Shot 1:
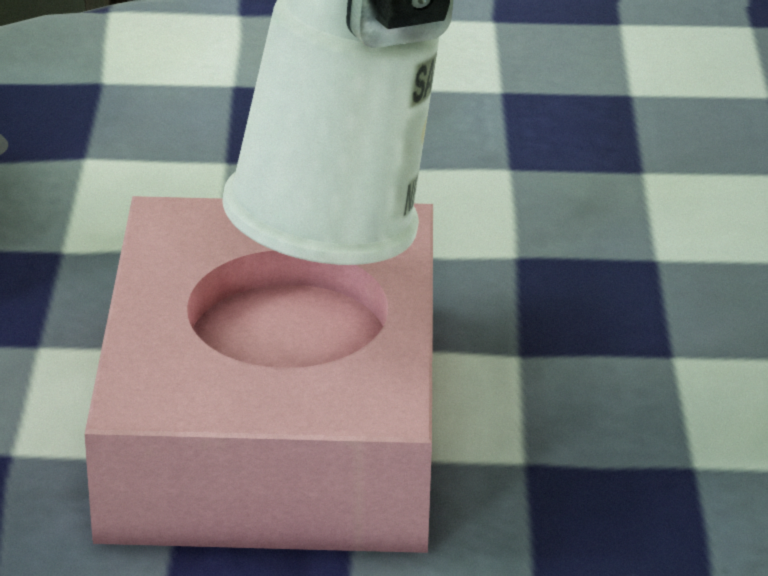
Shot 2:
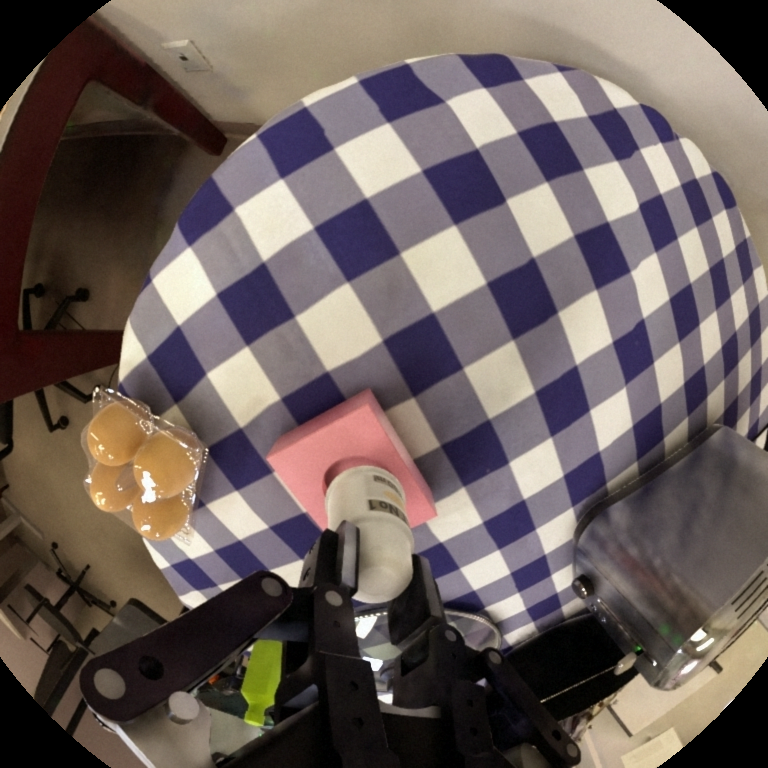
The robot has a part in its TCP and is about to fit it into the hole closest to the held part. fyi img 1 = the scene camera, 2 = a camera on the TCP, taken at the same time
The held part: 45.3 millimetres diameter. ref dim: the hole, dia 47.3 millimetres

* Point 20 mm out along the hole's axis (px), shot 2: [357, 506]
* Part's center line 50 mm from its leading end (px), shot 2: [372, 551]

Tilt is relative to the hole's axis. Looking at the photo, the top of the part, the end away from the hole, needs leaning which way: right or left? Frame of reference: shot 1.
left

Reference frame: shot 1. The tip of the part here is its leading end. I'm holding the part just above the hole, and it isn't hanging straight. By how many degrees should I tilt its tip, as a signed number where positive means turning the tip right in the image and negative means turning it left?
10°

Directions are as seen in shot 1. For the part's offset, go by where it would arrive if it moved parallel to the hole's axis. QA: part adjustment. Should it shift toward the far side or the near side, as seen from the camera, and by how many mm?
Near side, 2.3 mm

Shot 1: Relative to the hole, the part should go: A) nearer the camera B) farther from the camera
A
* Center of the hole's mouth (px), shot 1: [287, 306]
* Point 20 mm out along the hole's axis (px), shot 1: [287, 236]
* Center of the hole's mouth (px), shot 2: [358, 487]
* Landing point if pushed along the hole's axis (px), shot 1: [319, 300]
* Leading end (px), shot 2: [365, 502]
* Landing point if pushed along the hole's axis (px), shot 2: [366, 480]
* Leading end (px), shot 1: [319, 216]

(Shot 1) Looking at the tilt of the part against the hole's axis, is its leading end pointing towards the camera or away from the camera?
Towards

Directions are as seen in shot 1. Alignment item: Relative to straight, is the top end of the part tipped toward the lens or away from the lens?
The top end is tipped 6° away from the lens.
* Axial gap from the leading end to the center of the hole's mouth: 23.9 mm

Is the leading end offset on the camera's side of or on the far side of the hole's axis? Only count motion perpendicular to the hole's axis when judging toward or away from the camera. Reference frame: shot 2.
Camera's side

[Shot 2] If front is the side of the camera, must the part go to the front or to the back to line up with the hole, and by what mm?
To the back, 6.3 mm.
